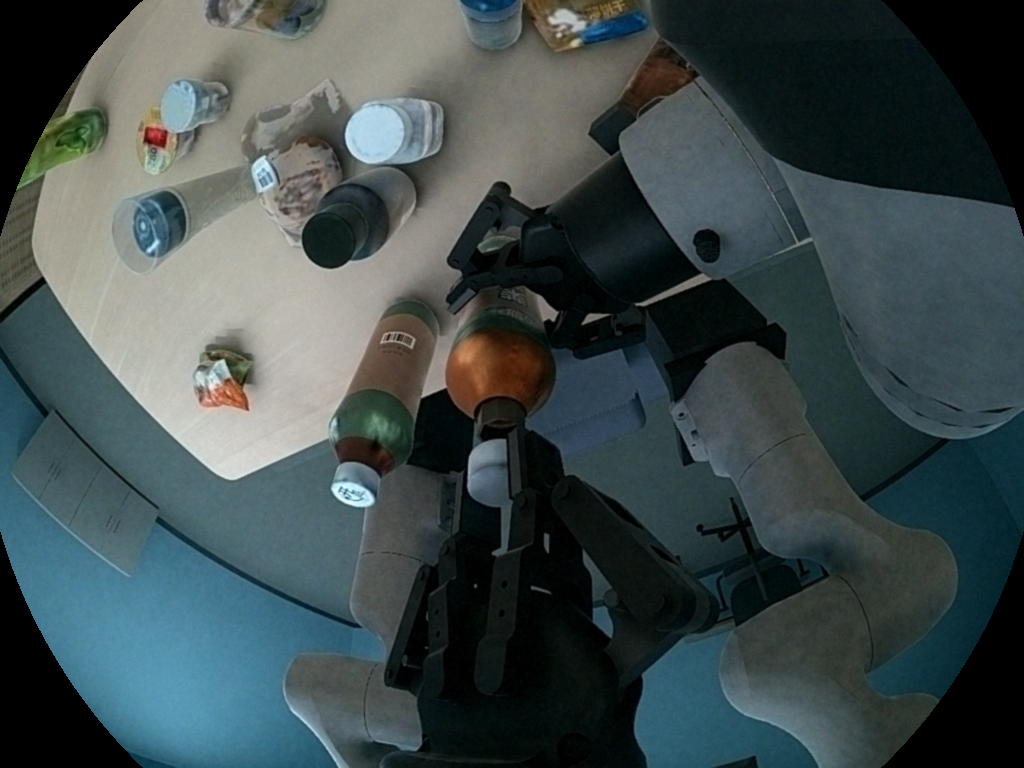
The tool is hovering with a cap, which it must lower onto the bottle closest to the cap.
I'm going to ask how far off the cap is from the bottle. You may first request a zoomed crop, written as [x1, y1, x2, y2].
[450, 370, 570, 490]
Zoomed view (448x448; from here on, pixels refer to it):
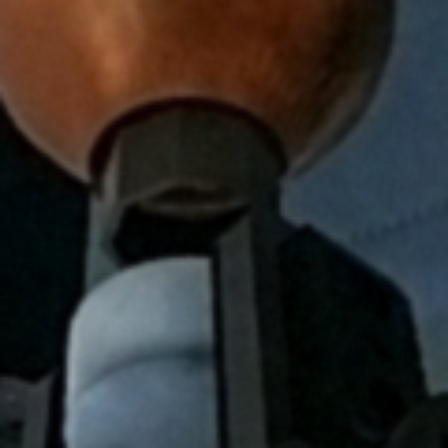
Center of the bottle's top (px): (190, 241)
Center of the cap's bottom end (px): (188, 336)
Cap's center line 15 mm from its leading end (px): (191, 431)
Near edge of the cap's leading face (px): (188, 252)
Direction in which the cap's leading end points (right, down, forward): [-0.05, -0.59, 0.81]
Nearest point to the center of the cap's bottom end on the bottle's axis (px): (190, 337)
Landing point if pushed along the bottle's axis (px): (189, 240)
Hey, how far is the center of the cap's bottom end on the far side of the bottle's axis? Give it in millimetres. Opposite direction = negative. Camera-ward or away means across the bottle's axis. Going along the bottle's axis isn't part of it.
-0.1
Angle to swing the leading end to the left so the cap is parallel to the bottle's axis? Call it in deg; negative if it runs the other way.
-1
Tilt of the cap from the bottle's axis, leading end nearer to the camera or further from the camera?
Further
